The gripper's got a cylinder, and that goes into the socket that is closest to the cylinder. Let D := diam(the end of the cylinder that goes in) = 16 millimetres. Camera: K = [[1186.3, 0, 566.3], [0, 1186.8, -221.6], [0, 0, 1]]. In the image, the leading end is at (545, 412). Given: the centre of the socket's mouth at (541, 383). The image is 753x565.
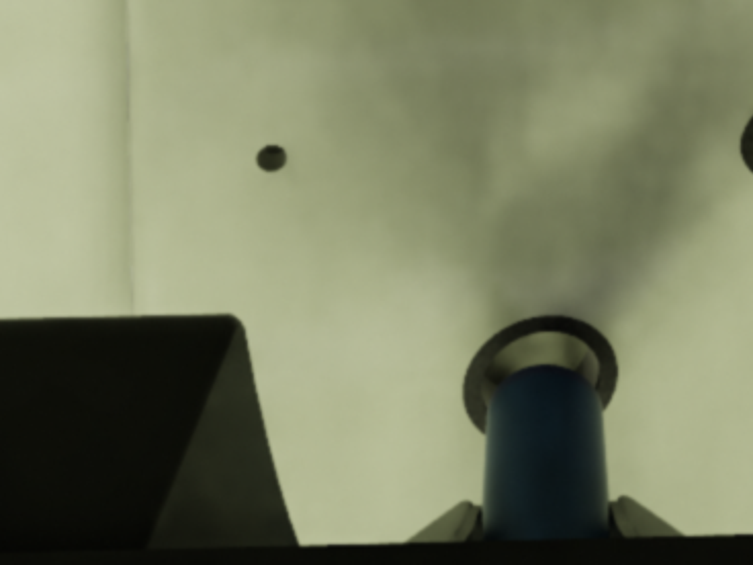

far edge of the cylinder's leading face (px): (554, 461)
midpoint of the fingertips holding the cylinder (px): (538, 532)
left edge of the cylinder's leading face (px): (488, 422)
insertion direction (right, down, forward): [-0.18, -0.25, 0.95]
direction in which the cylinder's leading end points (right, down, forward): [-0.02, -0.20, 0.98]
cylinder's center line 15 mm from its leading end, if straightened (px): (564, 502)
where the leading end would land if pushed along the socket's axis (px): (539, 385)

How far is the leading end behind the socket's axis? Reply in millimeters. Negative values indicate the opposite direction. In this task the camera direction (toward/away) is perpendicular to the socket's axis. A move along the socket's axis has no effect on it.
0.3

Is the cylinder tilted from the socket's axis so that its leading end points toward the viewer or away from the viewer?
away

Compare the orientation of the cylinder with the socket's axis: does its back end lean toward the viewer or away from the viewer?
toward

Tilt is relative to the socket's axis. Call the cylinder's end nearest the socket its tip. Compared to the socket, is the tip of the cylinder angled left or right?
Right.
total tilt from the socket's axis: 10 degrees
